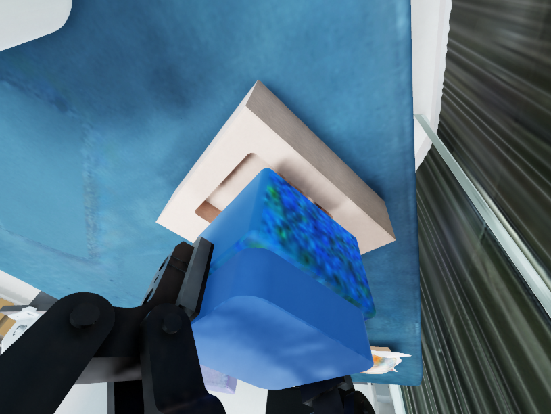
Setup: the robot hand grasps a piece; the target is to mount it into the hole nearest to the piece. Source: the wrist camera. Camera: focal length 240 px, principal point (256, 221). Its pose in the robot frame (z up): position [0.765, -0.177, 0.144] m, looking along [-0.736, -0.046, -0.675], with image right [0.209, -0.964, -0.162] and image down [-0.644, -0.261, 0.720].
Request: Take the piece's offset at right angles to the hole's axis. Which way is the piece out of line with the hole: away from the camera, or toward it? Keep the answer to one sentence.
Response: It is out of line toward the camera.
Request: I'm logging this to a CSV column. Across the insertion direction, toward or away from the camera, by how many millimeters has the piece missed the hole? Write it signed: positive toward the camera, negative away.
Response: 6
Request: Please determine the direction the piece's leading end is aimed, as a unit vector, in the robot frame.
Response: [-0.11, 0.01, -0.99]
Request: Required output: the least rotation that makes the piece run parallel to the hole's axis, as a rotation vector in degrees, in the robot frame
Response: [-1, -6, 0]
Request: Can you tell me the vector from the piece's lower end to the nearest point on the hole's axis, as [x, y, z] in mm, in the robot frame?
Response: [-7.3, 9.3, 0.0]
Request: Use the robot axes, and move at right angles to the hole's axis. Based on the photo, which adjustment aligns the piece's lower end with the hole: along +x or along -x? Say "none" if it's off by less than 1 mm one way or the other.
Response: -x
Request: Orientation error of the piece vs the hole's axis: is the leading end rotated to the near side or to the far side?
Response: far side
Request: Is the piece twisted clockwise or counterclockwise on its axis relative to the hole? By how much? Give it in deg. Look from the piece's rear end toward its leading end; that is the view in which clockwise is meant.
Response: 1 degree counterclockwise
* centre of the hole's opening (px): (260, 215)
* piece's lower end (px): (272, 239)
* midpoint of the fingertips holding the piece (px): (257, 289)
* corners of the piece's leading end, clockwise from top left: (266, 164), (359, 240), (277, 287), (195, 238)
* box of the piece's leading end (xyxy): [195, 164, 359, 287]
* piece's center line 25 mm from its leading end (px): (269, 276)
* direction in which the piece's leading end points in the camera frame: [0.12, -0.65, 0.75]
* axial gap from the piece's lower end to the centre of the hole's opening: 23 mm
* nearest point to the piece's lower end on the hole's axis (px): (254, 242)
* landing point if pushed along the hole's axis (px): (277, 211)
